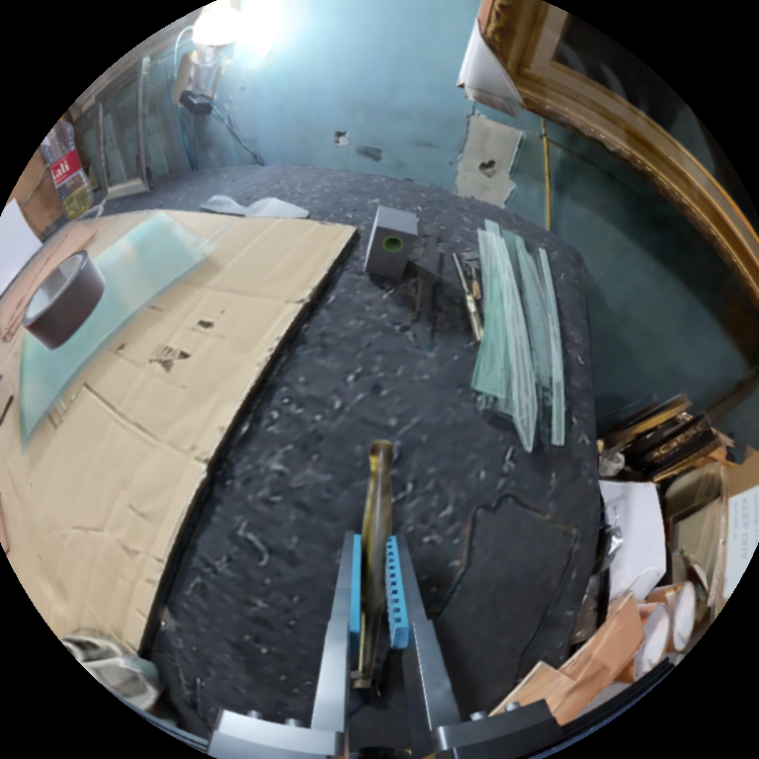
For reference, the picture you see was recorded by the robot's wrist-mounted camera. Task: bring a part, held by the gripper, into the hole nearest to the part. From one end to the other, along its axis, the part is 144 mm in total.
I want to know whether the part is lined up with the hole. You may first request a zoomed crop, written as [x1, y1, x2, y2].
[190, 90, 610, 510]
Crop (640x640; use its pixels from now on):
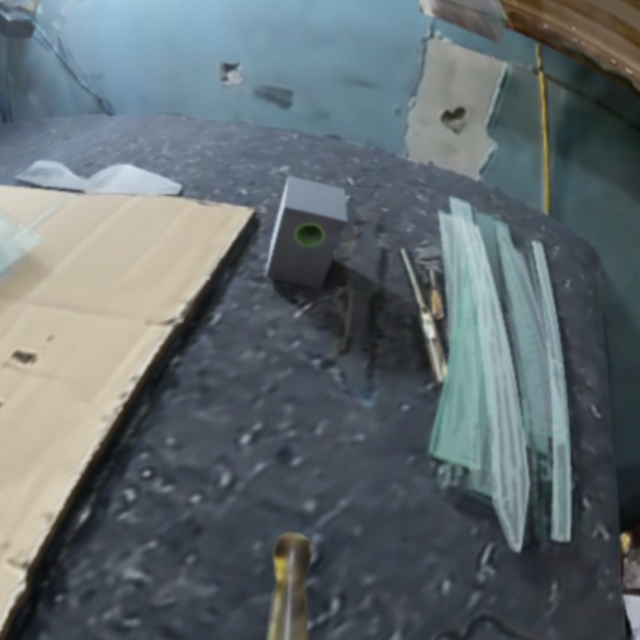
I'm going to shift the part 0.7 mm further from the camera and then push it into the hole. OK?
Not yet. Swing the part's tail end 12° nearer to the camera, pivoting on its leading end. Then make that move, and slide it straight in.
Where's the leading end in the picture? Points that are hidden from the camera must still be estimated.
(294, 533)
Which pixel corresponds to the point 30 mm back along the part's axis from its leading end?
(286, 637)
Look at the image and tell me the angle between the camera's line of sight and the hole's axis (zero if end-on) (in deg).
33°
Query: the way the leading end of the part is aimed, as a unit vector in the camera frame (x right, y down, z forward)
[0.07, -0.95, 0.30]
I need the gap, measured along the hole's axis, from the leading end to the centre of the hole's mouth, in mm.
145.5 mm
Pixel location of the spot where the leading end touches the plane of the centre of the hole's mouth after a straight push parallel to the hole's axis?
(308, 234)
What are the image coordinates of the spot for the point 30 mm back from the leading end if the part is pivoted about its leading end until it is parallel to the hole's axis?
(288, 638)
